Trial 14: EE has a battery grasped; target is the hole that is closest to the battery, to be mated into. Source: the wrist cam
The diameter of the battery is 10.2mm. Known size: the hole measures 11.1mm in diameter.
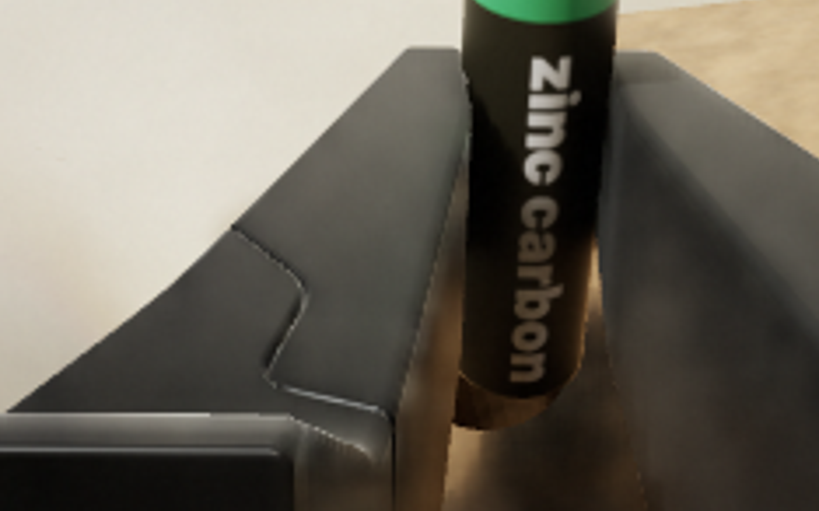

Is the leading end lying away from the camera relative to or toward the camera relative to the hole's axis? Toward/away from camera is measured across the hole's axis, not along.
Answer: toward
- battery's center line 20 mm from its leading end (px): (529, 159)
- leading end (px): (514, 364)
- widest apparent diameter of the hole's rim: 139 px
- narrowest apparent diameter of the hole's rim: 87 px
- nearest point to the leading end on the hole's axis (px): (489, 352)
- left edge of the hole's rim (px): (429, 399)
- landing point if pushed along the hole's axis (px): (522, 394)
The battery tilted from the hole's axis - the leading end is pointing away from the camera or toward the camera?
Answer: away
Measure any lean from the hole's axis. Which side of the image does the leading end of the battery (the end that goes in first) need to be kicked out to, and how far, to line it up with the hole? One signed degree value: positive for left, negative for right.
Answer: -13.2°
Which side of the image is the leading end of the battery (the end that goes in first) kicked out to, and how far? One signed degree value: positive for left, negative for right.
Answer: 13.2°
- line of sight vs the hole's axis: 51.9°
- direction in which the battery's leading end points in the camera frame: [-0.02, 0.83, 0.55]
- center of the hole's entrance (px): (497, 382)
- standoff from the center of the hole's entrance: 3.0 mm
